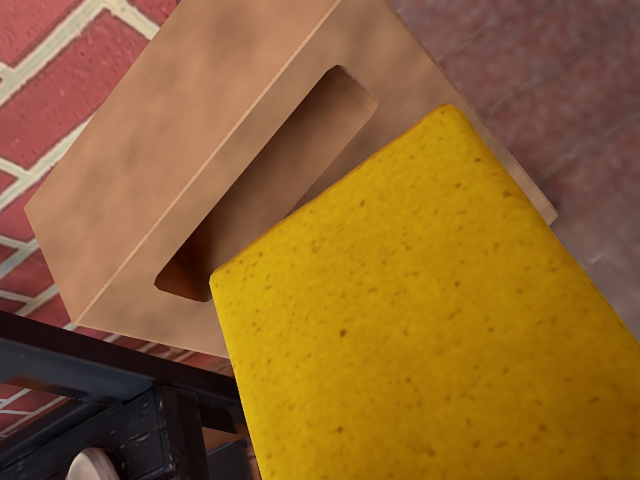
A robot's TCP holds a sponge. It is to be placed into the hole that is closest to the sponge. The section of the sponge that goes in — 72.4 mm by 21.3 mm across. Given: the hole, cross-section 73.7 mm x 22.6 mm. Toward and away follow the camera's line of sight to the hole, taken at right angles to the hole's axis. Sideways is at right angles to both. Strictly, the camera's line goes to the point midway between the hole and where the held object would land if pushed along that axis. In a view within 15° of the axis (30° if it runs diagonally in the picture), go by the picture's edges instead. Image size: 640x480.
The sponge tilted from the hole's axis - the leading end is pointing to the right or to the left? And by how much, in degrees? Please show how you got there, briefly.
Leading end at (339, 207)
50 mm back along its center line: (425, 383)
If it were straight, that would be at (476, 354)
The difference has a component of 57.2 px to the left
At about 5.11 px/mm, that's 57.2 / 5.11 = 11.2 mm
Its back end leans asin(11.2 / 50) = 13° that way, so its leading end points to the right
Final answer: right, 13 degrees

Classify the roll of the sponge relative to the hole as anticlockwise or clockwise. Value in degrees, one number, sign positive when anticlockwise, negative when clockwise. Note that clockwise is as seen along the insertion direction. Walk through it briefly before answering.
Across its leading end, its midline runs from (229, 285) to (461, 118)
Matched to the hole, that would run from (237, 289) to (455, 111)
So it's rolled about 5° clockwise
Final answer: -5

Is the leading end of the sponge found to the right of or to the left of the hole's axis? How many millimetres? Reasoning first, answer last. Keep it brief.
Leading end at (339, 207), hole at (266, 193)
Gap along the axis ≈ 17.8 mm
Pushed straight in, it lands at (302, 167)
Its miss has a component of 43.7 px to the right
Scale that way ≈ 3.87 px/mm
Offset = 43.7 / 3.87 = 11.3 mm
Final answer: right, 11.3 mm

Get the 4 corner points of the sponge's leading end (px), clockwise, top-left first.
(204, 271), (445, 94), (476, 141), (252, 299)

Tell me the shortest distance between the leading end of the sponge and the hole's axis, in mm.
11.4 mm
